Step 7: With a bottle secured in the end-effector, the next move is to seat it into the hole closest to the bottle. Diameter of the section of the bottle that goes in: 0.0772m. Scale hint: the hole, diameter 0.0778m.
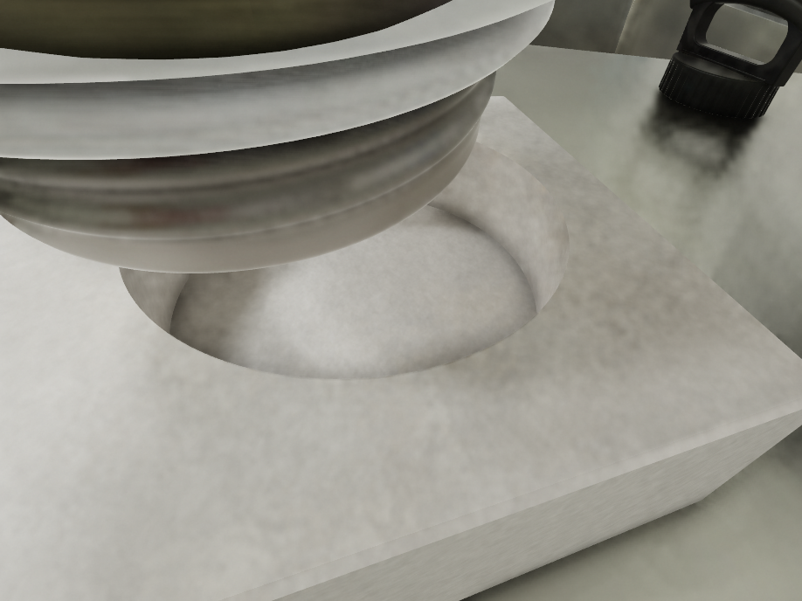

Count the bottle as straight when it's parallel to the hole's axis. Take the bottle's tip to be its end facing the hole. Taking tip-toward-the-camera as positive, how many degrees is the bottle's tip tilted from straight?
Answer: -10 degrees
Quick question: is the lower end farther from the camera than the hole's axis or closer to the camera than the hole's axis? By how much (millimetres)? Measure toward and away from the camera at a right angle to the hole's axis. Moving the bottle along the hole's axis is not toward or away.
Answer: Closer, 9.3 mm
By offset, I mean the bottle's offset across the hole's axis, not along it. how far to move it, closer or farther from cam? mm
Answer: farther, 9.3 mm
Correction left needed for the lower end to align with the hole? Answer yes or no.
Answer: No
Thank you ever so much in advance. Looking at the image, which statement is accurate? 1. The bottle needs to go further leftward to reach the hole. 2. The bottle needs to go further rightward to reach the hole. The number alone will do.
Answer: 2
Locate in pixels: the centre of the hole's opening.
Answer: [364, 201]
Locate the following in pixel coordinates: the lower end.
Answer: [261, 101]
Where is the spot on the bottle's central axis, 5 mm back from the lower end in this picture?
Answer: [250, 62]
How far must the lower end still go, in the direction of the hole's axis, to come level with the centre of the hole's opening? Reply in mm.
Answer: 22.2 mm
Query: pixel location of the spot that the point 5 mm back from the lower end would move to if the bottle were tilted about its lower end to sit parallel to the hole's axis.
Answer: [253, 60]
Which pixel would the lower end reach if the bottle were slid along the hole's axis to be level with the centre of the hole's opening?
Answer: [286, 236]
